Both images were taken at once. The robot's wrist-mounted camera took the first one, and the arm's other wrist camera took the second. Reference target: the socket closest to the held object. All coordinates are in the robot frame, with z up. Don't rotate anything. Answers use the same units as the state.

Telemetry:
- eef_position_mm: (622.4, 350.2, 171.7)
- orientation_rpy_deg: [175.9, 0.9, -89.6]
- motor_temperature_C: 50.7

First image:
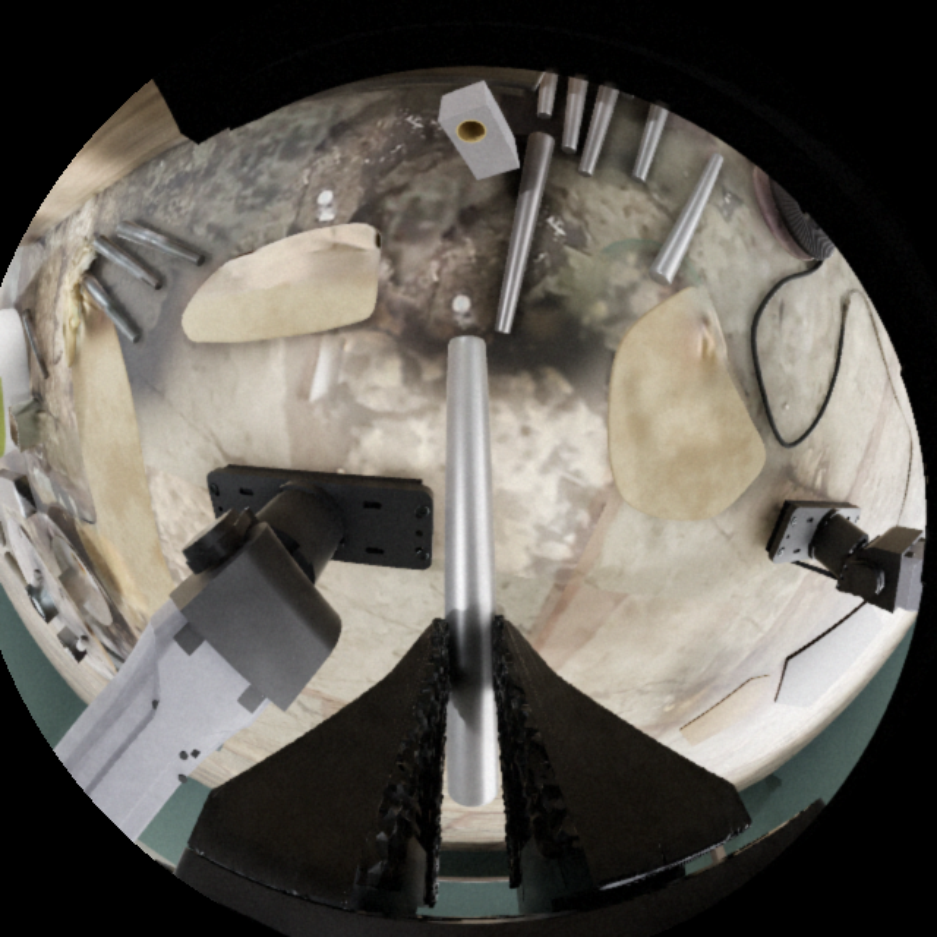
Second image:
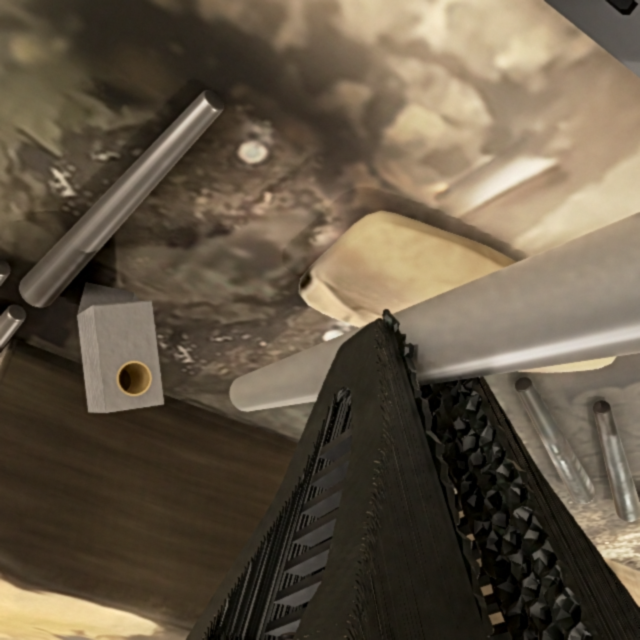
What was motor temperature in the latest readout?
50.7 C
